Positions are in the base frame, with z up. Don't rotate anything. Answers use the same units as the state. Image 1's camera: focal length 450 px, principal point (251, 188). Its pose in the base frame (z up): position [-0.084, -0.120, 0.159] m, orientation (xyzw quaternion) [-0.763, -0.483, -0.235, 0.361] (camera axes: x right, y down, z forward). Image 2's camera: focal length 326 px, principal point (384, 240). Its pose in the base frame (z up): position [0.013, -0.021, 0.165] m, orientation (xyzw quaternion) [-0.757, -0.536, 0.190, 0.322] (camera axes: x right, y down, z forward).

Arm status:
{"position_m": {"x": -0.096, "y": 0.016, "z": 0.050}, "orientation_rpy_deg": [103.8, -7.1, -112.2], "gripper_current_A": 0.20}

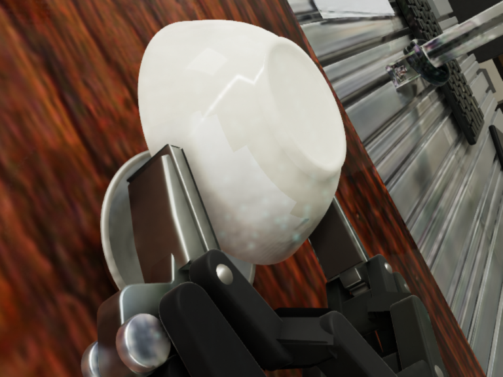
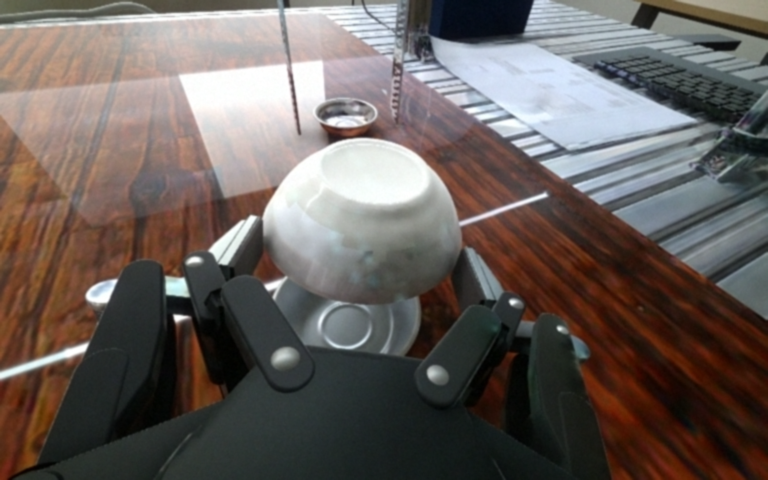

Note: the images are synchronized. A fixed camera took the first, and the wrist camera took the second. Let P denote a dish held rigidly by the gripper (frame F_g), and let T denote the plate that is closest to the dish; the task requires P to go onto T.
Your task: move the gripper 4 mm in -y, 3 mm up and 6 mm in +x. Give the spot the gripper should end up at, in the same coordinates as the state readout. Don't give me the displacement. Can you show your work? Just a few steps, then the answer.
Now at {"x": -0.096, "y": 0.016, "z": 0.050}
Move by {"x": 0.006, "y": -0.004, "z": 0.003}
x: -0.096 + 0.006 = -0.090
y: 0.016 - 0.004 = 0.012
z: 0.050 + 0.003 = 0.053
=> {"x": -0.090, "y": 0.012, "z": 0.053}

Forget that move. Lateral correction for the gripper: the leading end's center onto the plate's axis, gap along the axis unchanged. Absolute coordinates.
{"x": -0.070, "y": -0.003, "z": 0.050}
